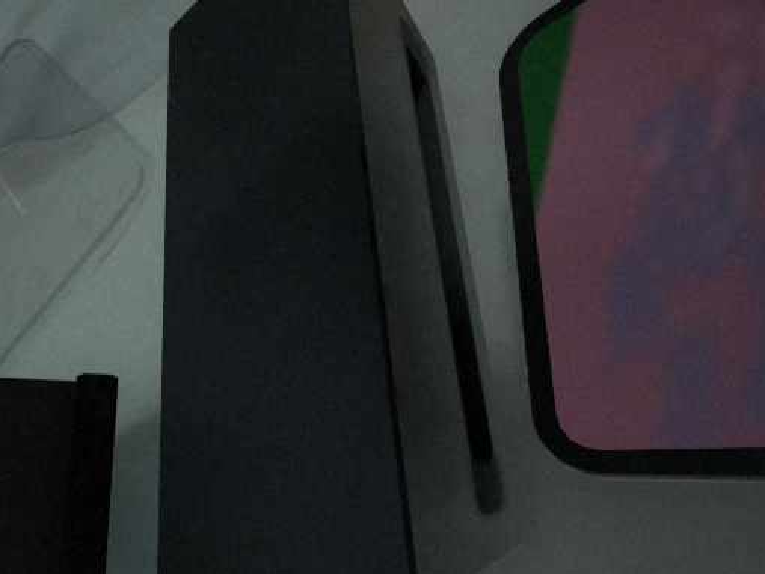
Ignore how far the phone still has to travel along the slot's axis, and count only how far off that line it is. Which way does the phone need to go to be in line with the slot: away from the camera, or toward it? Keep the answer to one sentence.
It needs to go toward the camera.

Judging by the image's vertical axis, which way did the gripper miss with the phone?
Down

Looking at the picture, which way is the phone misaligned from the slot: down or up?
Down

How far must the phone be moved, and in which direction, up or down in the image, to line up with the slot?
5.5 mm up

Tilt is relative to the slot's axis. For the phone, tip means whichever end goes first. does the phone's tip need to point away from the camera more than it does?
no
